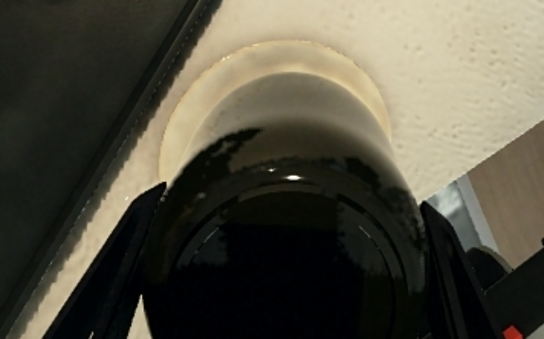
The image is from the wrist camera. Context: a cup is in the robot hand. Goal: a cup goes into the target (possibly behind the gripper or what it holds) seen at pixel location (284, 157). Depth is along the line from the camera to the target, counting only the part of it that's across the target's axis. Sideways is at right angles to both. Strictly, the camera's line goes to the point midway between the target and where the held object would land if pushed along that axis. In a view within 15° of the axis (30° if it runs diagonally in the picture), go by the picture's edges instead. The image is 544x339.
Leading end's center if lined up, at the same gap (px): x=291, y=170
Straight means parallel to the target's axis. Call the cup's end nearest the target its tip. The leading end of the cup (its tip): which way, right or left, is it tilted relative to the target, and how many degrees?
Right, 10°
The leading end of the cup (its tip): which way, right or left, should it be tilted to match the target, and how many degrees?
Left, 10°
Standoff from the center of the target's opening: 14.3 mm
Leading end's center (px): x=290, y=167
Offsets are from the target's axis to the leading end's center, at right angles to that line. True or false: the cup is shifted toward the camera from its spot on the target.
True
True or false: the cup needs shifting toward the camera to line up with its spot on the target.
False
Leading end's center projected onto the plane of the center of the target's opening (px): x=284, y=155
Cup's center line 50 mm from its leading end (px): x=289, y=220
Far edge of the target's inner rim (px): x=330, y=241
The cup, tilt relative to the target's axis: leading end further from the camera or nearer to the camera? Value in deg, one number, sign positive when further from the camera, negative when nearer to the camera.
11
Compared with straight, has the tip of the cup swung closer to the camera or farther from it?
farther
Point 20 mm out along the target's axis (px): x=294, y=175
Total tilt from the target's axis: 15 degrees
